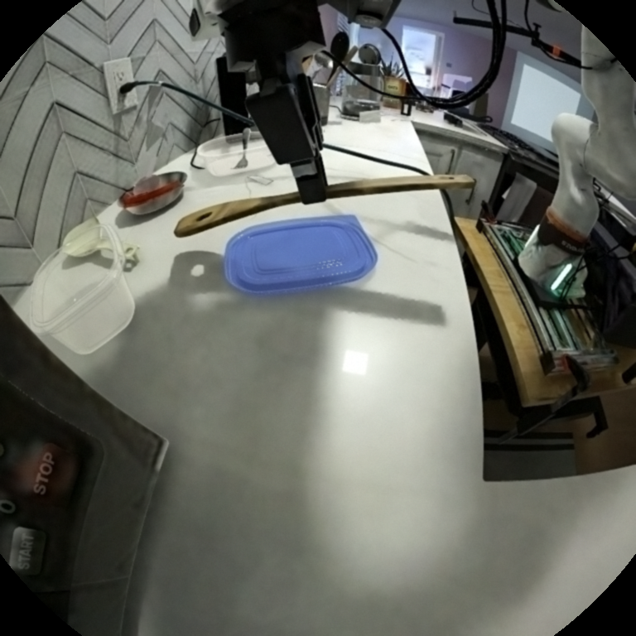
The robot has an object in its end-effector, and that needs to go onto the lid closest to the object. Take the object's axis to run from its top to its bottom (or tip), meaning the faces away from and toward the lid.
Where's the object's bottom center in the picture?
[300, 201]
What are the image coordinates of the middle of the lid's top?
[299, 247]
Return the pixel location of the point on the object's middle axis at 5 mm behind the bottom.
[299, 196]
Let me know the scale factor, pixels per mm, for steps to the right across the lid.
0.9
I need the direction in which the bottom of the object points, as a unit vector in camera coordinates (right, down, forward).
[0.21, 0.70, 0.68]
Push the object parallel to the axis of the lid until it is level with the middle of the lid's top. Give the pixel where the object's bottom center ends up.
[302, 256]
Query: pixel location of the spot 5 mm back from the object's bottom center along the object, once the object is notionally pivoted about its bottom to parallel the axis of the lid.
[300, 196]
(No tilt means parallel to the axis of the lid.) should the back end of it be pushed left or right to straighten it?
right
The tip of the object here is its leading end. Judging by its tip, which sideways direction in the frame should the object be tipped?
Left
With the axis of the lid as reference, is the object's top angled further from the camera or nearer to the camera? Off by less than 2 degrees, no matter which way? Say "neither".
further
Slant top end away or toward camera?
toward
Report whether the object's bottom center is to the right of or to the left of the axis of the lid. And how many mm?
right, 3 mm
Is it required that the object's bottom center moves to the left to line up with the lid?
yes
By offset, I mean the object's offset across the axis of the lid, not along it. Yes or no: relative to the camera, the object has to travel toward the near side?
No
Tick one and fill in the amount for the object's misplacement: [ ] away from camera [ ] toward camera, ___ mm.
Toward camera, 16 mm
